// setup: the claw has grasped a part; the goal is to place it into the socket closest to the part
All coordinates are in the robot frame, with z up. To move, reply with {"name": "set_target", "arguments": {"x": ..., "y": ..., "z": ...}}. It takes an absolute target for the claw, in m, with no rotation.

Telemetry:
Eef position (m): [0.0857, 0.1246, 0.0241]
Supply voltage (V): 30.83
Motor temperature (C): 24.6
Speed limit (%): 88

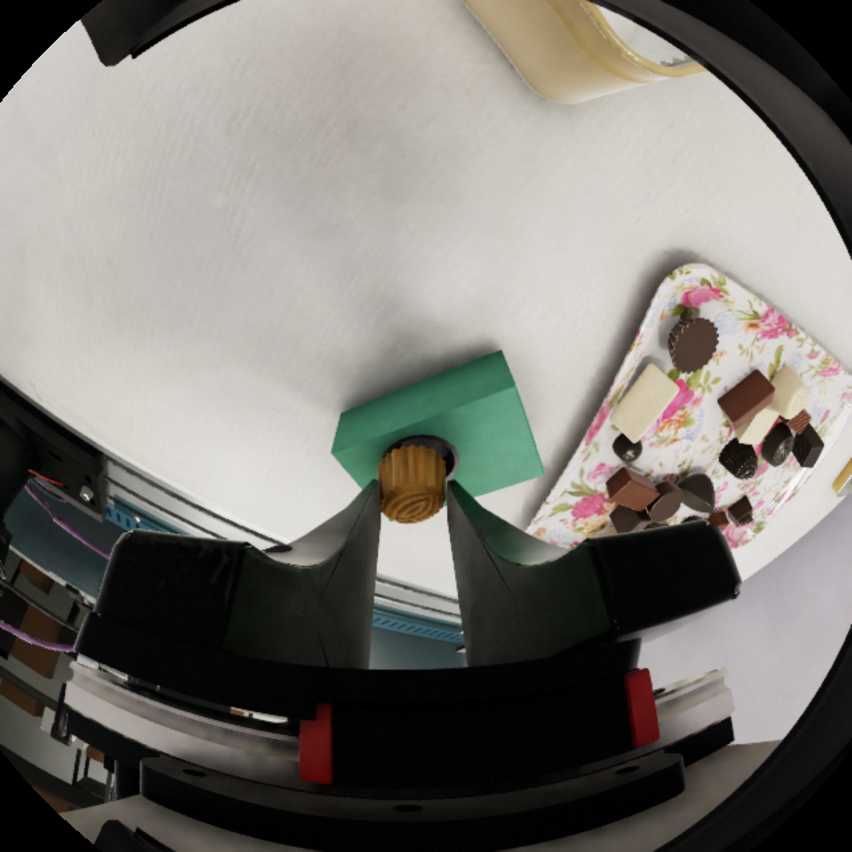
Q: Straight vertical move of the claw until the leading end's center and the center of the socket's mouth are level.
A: {"name": "set_target", "arguments": {"x": 0.0857, "y": 0.1246, "z": 0.0212}}
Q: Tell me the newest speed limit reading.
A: 88%
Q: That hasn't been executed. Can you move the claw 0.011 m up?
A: {"name": "set_target", "arguments": {"x": 0.0857, "y": 0.1246, "z": 0.0351}}
